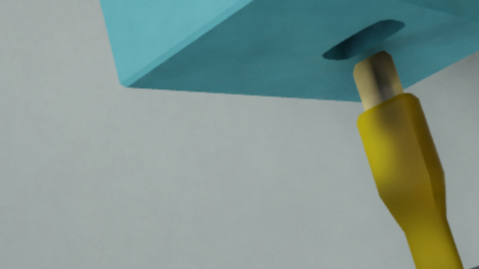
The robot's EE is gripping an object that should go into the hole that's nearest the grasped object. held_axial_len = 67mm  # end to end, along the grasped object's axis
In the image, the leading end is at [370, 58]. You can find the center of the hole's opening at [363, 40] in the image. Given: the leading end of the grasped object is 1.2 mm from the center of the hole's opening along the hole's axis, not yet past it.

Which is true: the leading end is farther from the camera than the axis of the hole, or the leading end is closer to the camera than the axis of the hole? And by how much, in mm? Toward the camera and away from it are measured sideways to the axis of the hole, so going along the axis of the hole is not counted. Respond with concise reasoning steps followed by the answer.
Leading end at [370, 58], hole at [363, 40]
Gap along the axis ≈ 1.2 mm
Pushed straight in, it lands at [367, 51]
Its miss has a component of 11.4 px farther from the camera
Scale that way ≈ 2.39 px/mm
Offset = 11.4 / 2.39 = 4.8 mm
Final answer: farther, 4.8 mm
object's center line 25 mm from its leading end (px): [427, 233]
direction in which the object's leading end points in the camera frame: [-0.29, -0.91, 0.28]
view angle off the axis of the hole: 71 degrees
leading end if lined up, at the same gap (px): [366, 48]
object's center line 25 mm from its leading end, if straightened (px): [429, 232]
